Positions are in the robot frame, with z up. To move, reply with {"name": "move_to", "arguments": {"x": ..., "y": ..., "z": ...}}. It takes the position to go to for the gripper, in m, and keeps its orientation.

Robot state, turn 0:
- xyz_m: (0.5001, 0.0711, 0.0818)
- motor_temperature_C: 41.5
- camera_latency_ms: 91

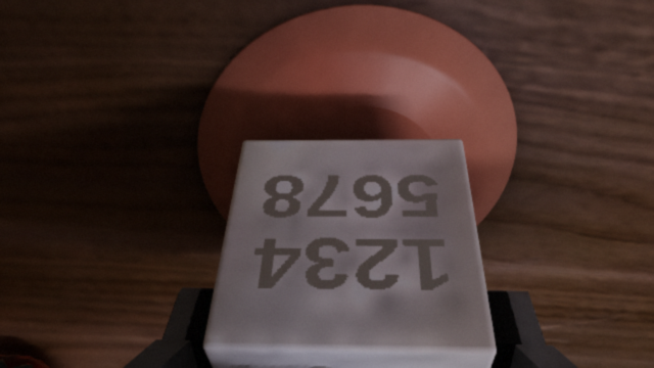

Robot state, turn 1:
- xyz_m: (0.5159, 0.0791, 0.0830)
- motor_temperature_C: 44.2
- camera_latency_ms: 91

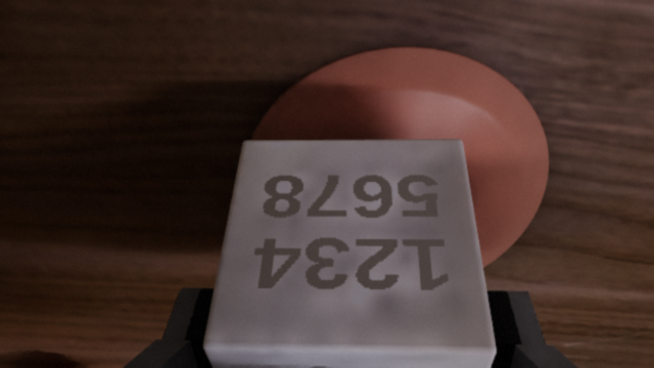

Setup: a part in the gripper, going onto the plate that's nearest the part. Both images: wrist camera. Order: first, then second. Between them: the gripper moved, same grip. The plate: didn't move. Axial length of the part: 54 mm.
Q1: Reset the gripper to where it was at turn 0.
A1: {"name": "move_to", "arguments": {"x": 0.5001, "y": 0.0711, "z": 0.0818}}

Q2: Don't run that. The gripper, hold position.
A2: {"name": "move_to", "arguments": {"x": 0.5159, "y": 0.0791, "z": 0.0830}}
